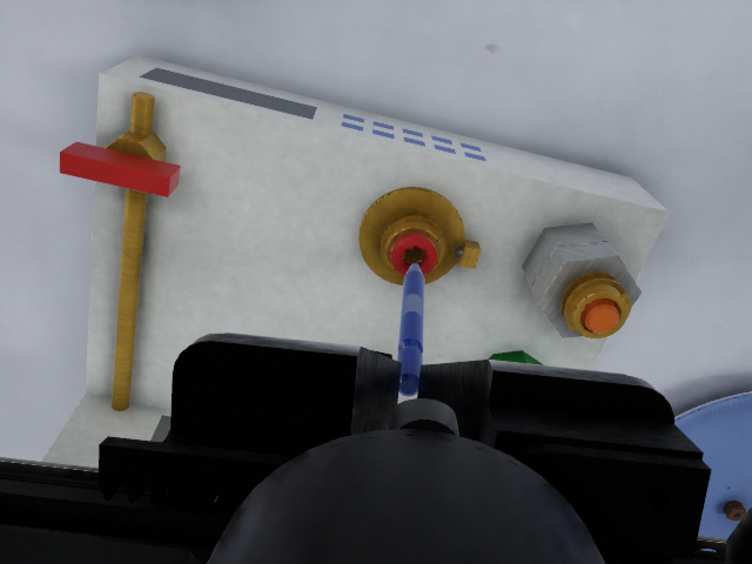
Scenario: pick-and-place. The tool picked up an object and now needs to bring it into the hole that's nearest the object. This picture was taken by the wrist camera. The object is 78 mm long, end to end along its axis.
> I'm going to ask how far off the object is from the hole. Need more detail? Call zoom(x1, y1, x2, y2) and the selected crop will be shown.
zoom(350, 200, 470, 320)
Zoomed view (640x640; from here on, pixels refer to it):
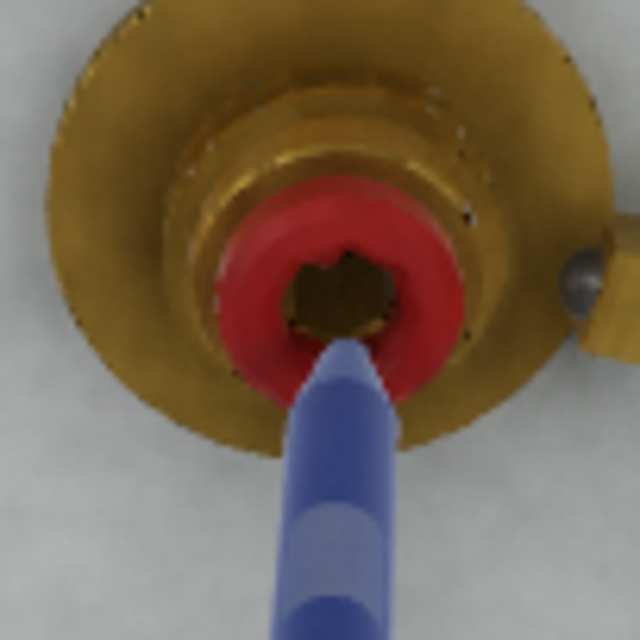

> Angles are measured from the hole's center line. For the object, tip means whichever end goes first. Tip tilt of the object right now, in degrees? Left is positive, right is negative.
-4°

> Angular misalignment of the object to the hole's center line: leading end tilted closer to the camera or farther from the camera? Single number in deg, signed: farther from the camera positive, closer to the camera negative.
1

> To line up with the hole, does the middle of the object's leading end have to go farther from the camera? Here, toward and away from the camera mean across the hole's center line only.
No

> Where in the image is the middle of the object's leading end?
(346, 359)

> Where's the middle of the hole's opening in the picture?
(341, 316)

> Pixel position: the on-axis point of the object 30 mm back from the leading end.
(335, 562)

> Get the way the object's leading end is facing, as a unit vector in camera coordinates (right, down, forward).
[0.08, -0.46, 0.89]

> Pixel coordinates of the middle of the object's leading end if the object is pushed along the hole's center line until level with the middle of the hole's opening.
(344, 345)
